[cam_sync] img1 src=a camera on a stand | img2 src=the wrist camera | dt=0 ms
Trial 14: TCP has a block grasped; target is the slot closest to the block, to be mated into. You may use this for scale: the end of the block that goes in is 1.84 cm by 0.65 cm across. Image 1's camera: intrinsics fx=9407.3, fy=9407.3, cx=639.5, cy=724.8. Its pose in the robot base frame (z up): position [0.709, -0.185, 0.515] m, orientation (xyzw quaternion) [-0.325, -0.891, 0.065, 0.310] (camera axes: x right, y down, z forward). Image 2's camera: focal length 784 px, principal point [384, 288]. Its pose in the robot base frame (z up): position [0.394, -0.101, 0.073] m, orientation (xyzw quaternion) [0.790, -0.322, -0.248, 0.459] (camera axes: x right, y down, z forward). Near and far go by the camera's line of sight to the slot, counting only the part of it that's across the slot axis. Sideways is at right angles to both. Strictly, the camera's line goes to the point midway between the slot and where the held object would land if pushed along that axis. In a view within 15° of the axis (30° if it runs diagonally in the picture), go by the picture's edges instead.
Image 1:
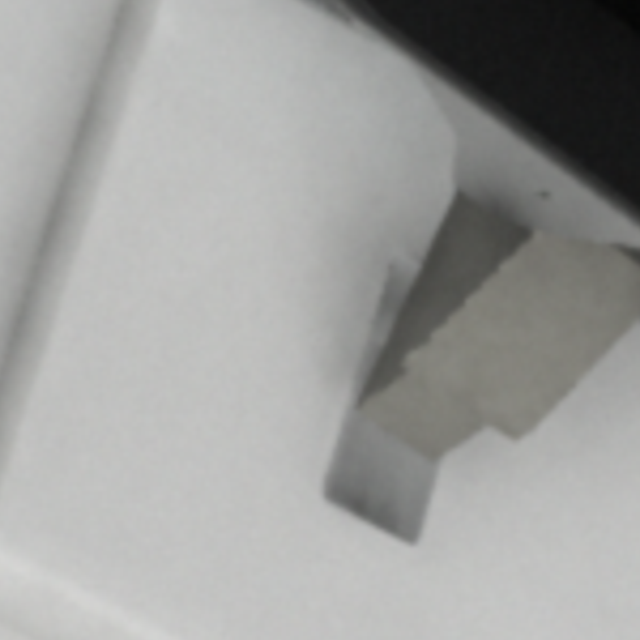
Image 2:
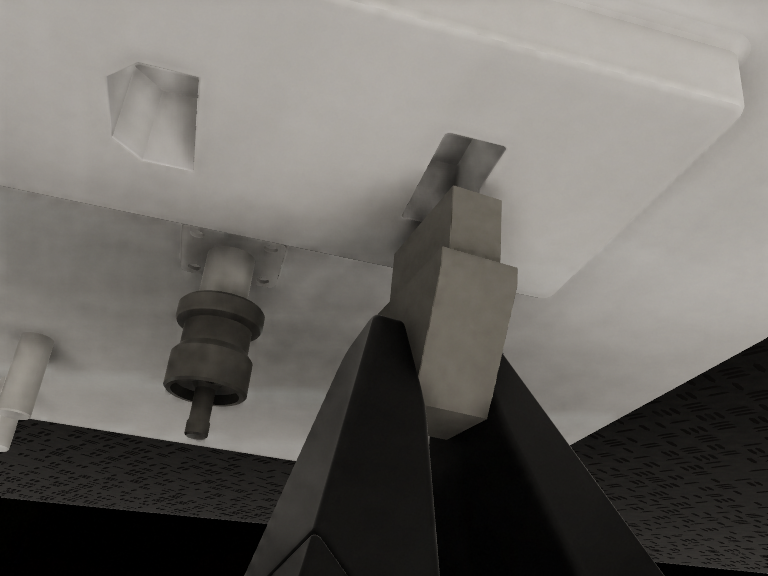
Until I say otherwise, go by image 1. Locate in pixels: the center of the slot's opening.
[406, 398]

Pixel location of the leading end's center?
[443, 329]

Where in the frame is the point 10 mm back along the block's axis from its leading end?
[518, 276]

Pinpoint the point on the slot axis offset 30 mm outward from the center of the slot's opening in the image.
[637, 236]

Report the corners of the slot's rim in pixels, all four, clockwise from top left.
[395, 252], [490, 304], [417, 546], [321, 495]

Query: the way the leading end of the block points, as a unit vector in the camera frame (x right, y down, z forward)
[-0.51, 0.31, 0.81]

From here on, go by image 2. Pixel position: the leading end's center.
[444, 229]

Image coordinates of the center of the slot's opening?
[449, 185]

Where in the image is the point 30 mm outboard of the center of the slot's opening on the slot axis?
[434, 411]

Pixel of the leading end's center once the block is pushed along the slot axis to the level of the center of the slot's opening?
[446, 200]

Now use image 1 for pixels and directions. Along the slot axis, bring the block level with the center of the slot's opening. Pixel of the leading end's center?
[410, 352]

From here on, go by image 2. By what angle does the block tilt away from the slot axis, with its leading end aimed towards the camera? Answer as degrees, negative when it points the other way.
-1

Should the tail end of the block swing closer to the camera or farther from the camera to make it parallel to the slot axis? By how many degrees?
1 deg farther

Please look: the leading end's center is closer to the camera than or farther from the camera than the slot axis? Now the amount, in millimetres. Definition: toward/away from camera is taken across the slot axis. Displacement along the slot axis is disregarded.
3.4 mm farther

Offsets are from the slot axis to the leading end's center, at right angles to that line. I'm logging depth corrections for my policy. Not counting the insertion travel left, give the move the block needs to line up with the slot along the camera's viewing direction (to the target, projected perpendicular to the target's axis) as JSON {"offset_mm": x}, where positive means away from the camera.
{"offset_mm": -3.4}

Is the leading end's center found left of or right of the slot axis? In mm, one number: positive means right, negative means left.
-0.3

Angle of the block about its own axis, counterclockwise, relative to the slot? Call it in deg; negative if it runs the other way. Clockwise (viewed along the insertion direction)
-7

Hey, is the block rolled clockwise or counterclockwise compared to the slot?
Clockwise

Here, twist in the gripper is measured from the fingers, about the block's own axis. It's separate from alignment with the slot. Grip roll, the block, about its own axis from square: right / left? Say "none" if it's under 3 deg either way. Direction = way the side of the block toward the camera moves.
none
